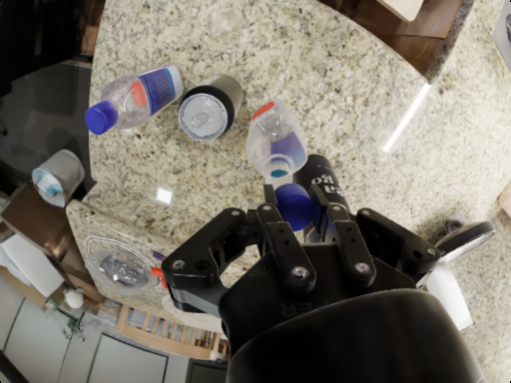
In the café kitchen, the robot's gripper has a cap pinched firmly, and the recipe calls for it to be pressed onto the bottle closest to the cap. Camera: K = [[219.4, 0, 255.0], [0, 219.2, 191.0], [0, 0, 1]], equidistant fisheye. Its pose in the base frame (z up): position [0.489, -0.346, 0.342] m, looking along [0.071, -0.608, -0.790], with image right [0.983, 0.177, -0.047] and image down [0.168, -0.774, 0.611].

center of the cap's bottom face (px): (289, 201)
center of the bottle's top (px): (279, 179)
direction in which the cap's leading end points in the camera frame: [-0.03, -0.39, 0.92]
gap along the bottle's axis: 3.3 cm

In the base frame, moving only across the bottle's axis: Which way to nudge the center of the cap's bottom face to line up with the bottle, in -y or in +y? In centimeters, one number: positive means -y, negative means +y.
0.4

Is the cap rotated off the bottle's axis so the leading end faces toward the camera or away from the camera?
away

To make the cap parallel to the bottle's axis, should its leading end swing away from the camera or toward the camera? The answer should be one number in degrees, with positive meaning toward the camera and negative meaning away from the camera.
13.9

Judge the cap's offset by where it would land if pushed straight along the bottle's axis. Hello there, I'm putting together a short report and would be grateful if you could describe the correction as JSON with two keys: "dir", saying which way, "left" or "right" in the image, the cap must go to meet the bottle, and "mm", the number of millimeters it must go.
{"dir": "left", "mm": 7}

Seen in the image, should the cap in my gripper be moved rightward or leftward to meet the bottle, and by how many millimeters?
Leftward, 7 mm

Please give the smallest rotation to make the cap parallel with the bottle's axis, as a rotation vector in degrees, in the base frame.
[15, -2, 0]

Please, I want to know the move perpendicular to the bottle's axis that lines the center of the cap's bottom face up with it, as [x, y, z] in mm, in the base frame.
[-6.0, -4.0, 0.0]

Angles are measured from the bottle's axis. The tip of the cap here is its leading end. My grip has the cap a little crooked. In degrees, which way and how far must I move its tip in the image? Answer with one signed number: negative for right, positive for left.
-6.5°

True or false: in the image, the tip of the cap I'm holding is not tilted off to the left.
False

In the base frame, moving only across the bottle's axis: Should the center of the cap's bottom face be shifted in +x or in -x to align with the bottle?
-x

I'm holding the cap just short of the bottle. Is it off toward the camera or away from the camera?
It's off toward the camera.

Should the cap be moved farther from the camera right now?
Yes
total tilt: 15.3°
